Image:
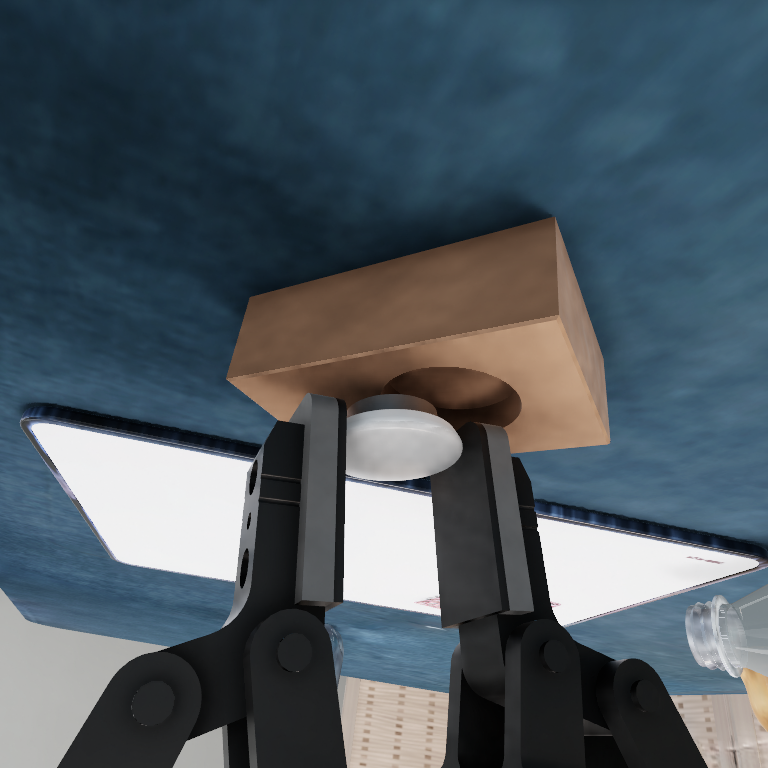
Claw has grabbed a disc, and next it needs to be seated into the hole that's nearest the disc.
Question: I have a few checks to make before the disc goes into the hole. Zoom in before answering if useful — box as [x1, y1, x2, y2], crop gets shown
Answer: [150, 220, 580, 650]
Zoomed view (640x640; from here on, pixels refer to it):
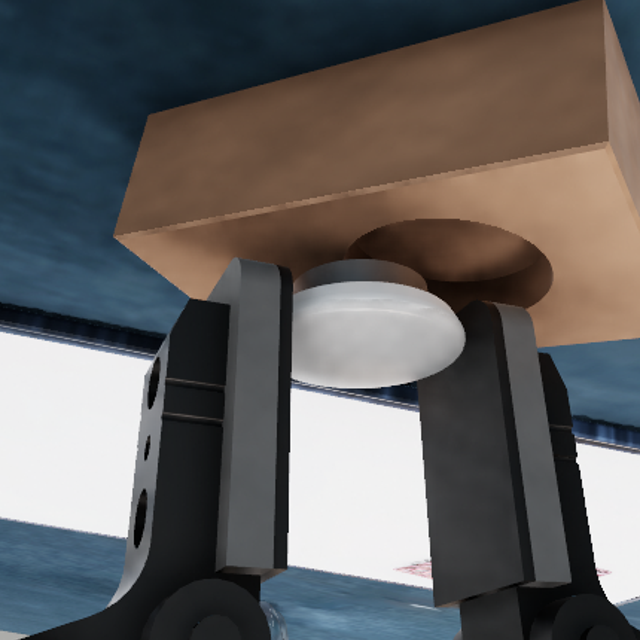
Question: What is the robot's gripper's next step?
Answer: Swing the disc's tail end 8 degrees left, pivoting on its leading end. Move the disc 12.1 mm right. Then slide it straight in.
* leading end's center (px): (359, 291)
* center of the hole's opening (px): (446, 275)
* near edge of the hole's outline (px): (456, 219)
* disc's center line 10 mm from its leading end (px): (360, 357)
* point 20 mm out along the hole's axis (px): (437, 407)
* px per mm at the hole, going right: 7.0
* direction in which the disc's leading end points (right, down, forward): [-0.02, -0.87, 0.50]
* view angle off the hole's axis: 61 degrees
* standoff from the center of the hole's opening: 4.1 mm
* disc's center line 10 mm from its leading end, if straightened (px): (351, 356)
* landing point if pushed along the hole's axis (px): (362, 266)
